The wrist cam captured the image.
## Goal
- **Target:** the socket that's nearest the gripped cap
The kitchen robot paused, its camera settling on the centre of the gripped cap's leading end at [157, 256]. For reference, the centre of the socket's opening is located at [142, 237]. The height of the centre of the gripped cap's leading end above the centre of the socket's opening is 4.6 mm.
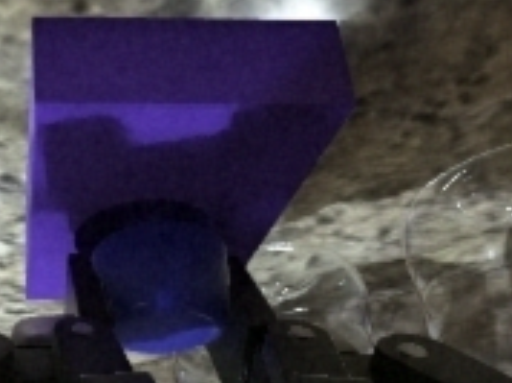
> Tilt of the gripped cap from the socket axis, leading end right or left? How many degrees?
right, 1°
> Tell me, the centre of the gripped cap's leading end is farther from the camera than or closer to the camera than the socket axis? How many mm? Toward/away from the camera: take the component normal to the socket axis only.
farther, 1.8 mm
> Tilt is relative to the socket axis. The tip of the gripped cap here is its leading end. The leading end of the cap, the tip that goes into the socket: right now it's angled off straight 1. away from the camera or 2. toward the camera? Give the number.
1
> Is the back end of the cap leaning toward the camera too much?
Yes
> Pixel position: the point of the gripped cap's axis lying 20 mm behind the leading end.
[163, 333]
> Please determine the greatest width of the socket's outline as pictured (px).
140 px
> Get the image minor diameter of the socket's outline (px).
68 px
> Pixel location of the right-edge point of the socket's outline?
[213, 229]
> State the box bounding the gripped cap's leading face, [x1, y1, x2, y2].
[91, 219, 225, 287]
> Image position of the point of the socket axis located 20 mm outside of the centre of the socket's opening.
[149, 314]
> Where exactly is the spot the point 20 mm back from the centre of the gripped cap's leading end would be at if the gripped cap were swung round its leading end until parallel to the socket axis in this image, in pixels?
[165, 335]
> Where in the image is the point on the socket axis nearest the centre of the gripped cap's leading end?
[144, 254]
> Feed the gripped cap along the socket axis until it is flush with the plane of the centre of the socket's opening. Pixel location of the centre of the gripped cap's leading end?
[155, 239]
